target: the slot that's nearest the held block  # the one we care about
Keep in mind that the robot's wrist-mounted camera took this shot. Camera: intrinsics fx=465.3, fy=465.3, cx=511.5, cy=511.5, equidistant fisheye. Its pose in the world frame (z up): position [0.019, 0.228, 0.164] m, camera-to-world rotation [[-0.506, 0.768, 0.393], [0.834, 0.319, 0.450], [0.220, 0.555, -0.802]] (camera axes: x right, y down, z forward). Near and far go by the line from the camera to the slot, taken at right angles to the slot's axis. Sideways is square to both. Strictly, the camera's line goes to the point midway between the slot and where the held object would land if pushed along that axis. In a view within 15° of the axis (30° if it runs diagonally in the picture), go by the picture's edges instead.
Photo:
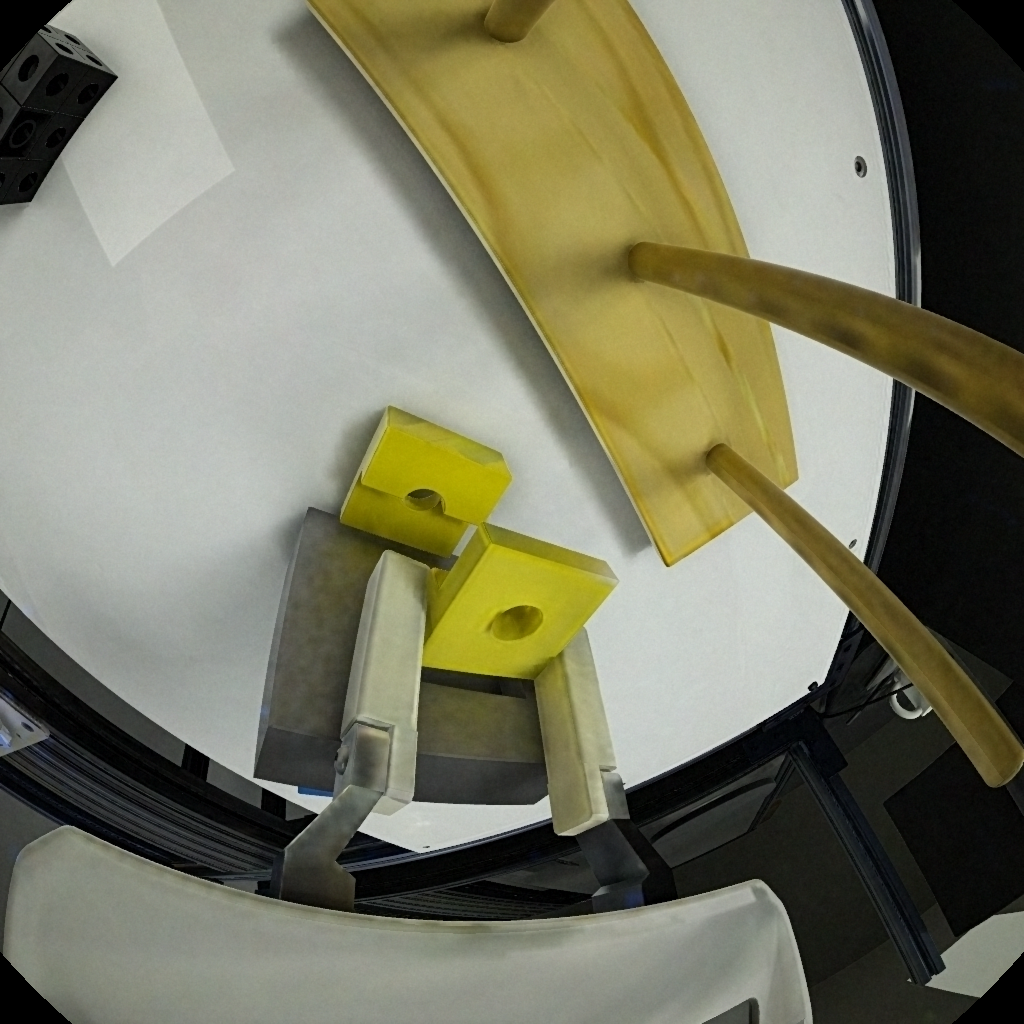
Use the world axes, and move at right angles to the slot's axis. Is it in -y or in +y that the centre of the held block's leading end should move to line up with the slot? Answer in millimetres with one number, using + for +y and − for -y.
-2.7
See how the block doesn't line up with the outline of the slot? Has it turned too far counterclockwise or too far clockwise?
counterclockwise
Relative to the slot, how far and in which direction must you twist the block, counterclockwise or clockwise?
Twist it 4.8° clockwise.
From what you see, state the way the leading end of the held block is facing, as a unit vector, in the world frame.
[1.00, -0.01, 0.03]
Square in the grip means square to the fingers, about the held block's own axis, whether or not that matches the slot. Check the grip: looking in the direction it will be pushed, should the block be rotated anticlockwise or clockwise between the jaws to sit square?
It should be rotated clockwise between the jaws.
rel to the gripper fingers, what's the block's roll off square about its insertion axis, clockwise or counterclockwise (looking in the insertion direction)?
counterclockwise
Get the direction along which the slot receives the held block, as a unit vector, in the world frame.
[1.00, 0.00, 0.00]
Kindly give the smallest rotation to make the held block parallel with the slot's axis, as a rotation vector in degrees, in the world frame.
[0, 2, 1]
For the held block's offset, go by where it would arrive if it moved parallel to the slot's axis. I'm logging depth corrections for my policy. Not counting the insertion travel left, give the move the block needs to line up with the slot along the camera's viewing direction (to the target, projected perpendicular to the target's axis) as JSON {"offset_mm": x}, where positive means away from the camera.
{"offset_mm": -4.3}
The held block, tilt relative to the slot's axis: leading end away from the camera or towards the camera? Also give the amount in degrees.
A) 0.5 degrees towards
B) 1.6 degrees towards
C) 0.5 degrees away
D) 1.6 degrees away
B
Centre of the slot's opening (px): [459, 664]
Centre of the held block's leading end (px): [470, 651]
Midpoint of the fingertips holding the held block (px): [483, 602]
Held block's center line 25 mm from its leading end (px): [506, 603]
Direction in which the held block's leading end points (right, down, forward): [-0.51, 0.78, 0.37]
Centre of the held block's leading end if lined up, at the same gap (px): [465, 657]
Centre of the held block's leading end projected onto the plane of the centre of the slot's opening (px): [465, 659]
